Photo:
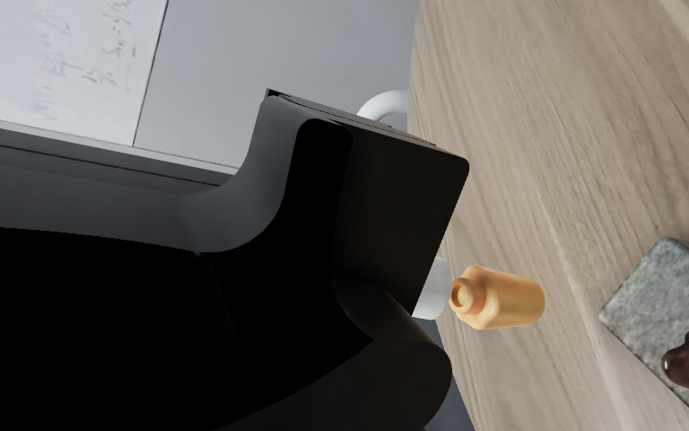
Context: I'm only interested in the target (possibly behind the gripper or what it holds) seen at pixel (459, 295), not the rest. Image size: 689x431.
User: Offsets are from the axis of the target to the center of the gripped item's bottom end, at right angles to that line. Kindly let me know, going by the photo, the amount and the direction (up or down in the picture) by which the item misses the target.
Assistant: Up, 1 mm

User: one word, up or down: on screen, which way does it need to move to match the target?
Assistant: down

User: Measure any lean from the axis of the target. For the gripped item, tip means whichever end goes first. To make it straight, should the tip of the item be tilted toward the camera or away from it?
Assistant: The tip should be tilted 10° away from the camera.

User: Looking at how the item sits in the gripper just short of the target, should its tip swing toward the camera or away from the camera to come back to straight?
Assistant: Its tip should swing 10° away from the camera.

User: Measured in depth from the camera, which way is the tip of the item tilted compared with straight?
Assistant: Toward the camera

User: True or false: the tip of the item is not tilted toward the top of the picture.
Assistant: True

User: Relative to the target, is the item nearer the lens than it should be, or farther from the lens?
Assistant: Nearer

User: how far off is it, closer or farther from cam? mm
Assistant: closer, 4 mm
